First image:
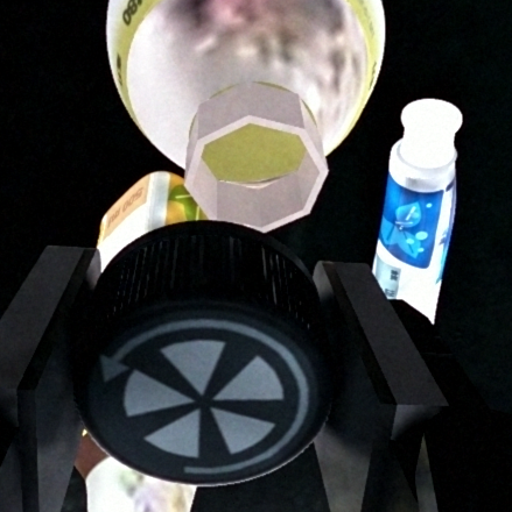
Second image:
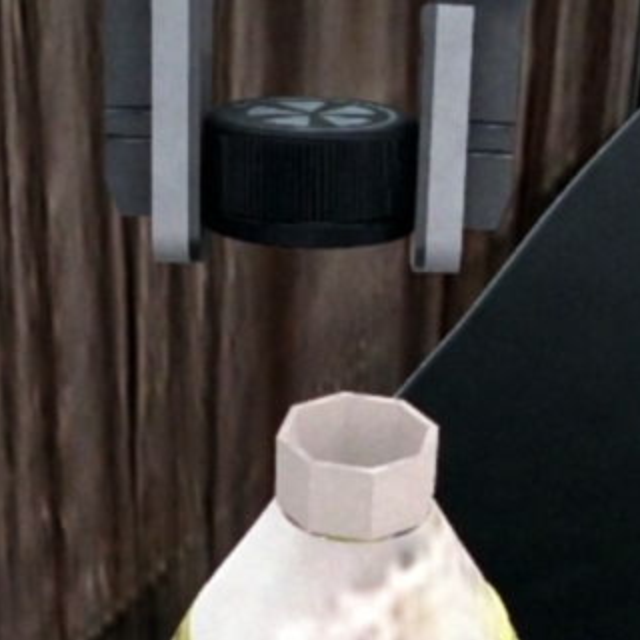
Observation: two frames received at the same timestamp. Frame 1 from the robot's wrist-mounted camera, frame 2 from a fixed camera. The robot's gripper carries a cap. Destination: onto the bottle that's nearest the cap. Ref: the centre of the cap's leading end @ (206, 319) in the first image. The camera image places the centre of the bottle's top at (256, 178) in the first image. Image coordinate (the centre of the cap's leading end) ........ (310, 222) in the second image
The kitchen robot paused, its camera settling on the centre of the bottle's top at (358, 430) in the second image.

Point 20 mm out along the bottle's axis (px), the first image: (260, 251)
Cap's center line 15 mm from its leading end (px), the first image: (204, 395)
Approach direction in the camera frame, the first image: [-0.03, -0.64, 0.76]
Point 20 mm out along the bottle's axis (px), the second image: (362, 317)
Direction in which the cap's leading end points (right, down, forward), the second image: [-0.04, 0.93, 0.37]
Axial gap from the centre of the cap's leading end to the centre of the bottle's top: 35.2 mm
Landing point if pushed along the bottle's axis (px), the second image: (307, 428)
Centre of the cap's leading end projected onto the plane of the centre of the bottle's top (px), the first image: (210, 174)
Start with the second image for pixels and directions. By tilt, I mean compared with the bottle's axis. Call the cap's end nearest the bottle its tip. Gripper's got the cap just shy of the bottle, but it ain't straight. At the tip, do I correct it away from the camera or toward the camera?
Away
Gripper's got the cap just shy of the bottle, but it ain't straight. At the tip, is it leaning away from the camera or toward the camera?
Toward
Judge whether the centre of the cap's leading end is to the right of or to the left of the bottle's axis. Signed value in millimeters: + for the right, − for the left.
-8.2
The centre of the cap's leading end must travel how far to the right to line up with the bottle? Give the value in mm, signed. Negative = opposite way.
8.2
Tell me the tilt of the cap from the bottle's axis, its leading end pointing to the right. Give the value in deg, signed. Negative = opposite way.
1
